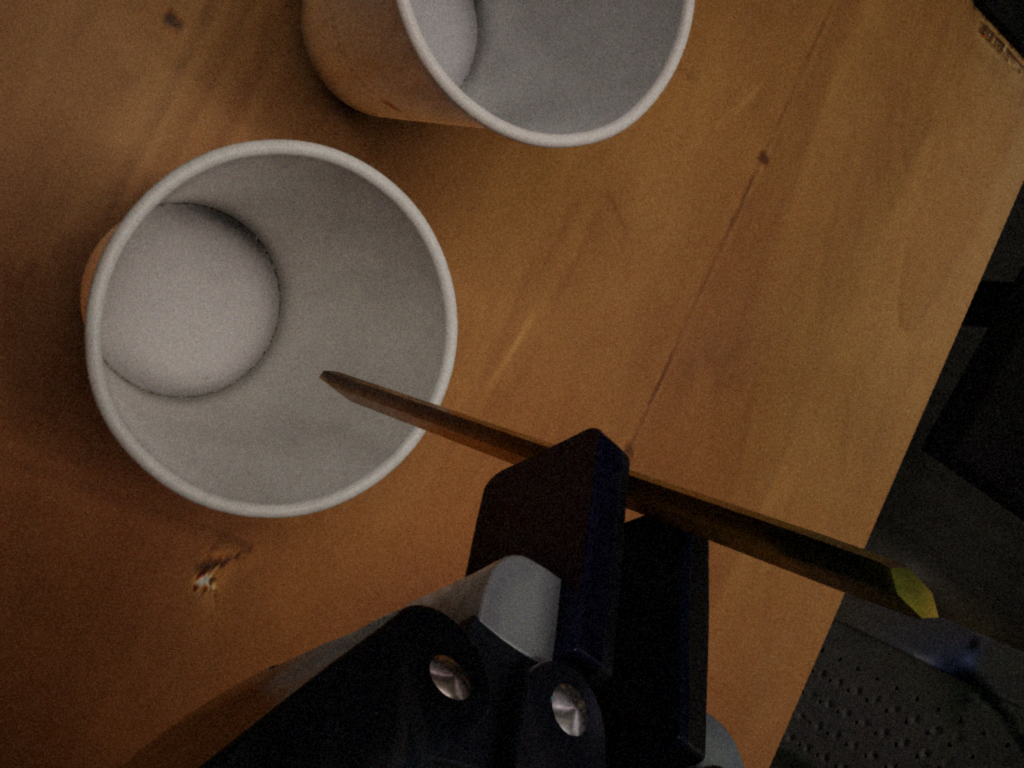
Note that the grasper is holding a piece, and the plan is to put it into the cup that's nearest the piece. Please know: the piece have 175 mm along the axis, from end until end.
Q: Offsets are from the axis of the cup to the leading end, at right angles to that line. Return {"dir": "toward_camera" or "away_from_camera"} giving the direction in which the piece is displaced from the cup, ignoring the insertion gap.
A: {"dir": "away_from_camera"}
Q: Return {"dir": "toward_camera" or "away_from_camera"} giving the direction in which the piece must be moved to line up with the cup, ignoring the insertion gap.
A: {"dir": "toward_camera"}
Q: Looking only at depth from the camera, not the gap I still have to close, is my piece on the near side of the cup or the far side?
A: It's on the far side.
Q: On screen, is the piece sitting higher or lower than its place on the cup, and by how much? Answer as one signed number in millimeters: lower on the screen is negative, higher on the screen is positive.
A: -7.1 mm
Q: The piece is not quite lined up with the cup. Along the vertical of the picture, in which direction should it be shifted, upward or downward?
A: Upward
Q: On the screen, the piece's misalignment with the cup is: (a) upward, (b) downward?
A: (b) downward
